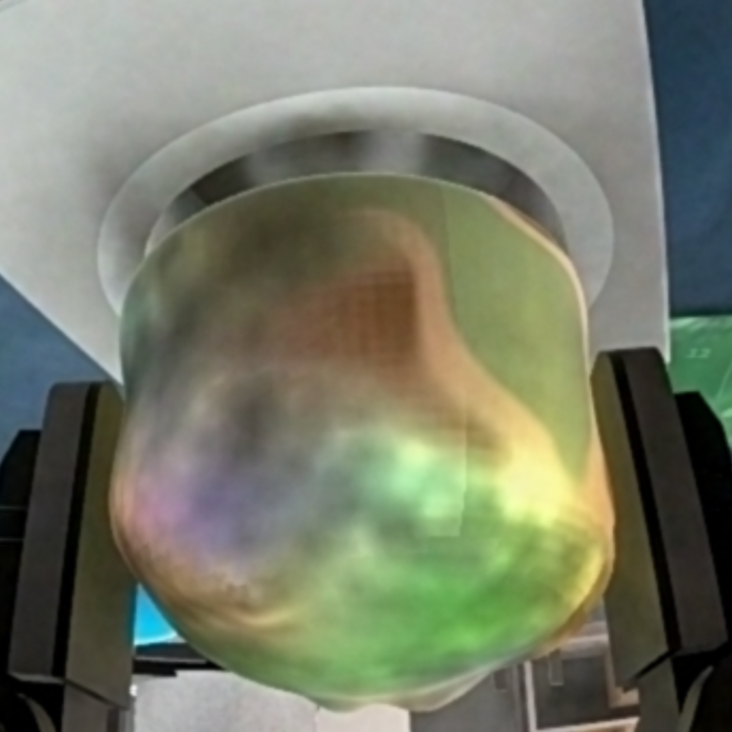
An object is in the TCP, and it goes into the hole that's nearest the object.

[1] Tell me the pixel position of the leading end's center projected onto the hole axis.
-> (358, 336)

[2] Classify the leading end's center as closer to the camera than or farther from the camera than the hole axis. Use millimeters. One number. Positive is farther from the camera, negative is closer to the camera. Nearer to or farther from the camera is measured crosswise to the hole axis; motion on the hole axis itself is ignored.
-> -4.5

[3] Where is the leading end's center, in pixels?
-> (351, 318)

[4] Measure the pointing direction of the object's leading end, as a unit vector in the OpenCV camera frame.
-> [-0.02, -0.79, 0.61]

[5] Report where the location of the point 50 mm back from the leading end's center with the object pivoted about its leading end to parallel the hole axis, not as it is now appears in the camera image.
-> (362, 693)

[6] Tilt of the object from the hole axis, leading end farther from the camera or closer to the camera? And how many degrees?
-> farther, 1°

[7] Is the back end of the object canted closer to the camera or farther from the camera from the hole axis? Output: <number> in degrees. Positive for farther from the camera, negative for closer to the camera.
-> -1

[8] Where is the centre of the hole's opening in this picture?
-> (356, 283)

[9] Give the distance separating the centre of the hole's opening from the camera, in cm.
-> 12.2 cm

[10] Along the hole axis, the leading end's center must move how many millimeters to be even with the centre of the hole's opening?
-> 9.3 mm
